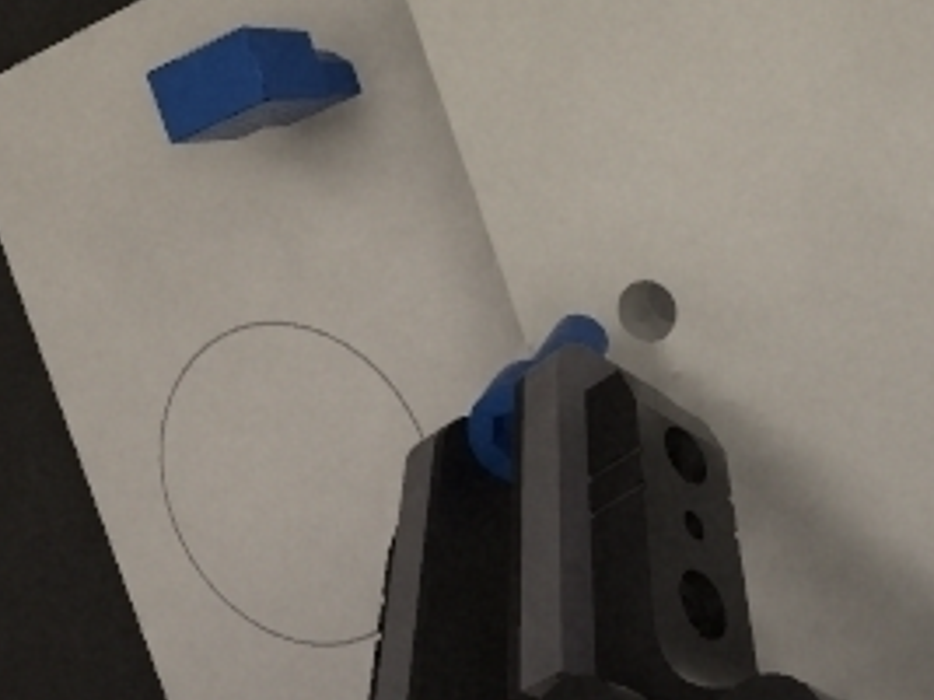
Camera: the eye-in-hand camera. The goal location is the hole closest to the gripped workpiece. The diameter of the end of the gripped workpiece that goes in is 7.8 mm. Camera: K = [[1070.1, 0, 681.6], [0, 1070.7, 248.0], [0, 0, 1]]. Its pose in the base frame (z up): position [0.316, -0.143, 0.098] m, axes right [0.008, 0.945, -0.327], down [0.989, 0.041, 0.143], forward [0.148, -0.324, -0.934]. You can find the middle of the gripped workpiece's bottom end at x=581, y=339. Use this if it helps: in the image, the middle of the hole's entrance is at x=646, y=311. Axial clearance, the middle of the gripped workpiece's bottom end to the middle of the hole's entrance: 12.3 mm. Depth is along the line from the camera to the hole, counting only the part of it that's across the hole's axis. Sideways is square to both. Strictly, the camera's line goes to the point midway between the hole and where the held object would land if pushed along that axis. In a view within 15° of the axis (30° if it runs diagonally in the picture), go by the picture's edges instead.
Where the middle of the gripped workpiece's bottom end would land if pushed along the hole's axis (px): x=616, y=320
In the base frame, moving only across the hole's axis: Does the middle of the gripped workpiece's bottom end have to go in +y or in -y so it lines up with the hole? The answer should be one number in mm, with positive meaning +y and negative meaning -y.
5
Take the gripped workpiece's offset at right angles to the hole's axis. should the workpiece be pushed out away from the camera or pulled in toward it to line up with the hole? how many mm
pulled in toward the camera, 5 mm
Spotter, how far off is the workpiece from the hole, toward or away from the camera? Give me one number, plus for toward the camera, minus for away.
-5 mm
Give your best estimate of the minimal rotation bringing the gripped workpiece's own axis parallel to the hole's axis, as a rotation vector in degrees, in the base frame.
[9, -11, 0]
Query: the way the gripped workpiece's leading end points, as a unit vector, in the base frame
[-0.19, -0.15, -0.97]
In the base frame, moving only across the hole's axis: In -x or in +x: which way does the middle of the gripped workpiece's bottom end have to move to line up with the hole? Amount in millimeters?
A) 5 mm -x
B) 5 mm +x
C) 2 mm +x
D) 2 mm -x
D
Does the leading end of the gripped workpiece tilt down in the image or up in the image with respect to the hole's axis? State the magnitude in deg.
Unclear from this view: somewhere between 46° up and 9° up. A closer look or another angle would help.
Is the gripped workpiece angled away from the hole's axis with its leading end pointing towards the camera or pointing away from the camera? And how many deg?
Unclear from this view: probably between 29° towards and 9° away. A closer look or another angle would help.
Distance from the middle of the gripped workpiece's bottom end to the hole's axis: 5 mm
